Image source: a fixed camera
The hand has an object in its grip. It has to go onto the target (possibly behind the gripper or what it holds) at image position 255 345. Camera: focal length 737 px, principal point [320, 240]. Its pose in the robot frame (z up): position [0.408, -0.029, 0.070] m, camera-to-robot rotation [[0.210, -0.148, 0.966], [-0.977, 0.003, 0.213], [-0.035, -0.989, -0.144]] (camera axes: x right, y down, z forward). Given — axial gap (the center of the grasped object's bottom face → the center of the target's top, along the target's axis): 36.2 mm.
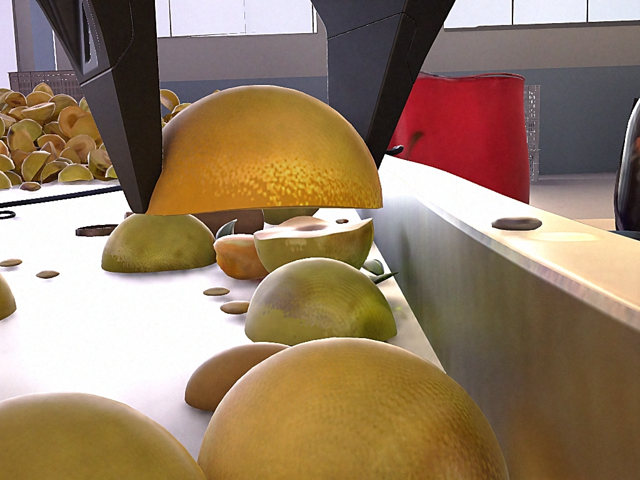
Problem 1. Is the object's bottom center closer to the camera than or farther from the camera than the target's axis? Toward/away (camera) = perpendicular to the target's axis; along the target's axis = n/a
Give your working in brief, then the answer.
Bottom at [260, 211], target at [255, 345]
Gap along the axis ≈ 36.2 mm
Pushed straight on, it lands at [266, 342]
Its miss has a component of 3.0 px farther from the camera
Scale that way ≈ 1.02 px/mm
Offset = 3.0 / 1.02 = 2.9 mm
Answer: Farther
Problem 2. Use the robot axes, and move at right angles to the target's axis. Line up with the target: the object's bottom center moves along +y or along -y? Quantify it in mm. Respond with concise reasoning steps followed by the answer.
Move right ≈ -3.1 mm, along [0.30, -0.95, 0.00]
Move farther from the camera ≈ -3.0 mm, along [0.95, 0.30, 0.00]
y: -3.1 × -0.95 + -3.0 × 0.3 = 2.0 mm
Answer: +y, 2.0 mm
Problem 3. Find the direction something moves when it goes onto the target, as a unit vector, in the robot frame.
[0.00, 0.00, -1.00]
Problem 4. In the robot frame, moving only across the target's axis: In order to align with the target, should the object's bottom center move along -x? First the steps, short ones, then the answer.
Move right ≈ -3.1 mm, along [0.30, -0.95, 0.00]
Move farther from the camera ≈ -3.0 mm, along [0.95, 0.30, 0.00]
x: -3.1 × 0.3 + -3.0 × 0.95 = -3.8 mm
Answer: Yes
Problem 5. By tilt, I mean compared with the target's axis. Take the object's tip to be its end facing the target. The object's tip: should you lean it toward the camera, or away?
away
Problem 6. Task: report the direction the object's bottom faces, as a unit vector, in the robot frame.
[-0.07, 0.01, -1.00]
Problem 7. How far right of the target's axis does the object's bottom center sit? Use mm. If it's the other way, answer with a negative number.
3.1
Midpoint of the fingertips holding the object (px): [256, 208]
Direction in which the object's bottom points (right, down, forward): [0.01, 1.00, 0.08]
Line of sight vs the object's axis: 88 degrees
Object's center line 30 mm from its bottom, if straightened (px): [255, 97]
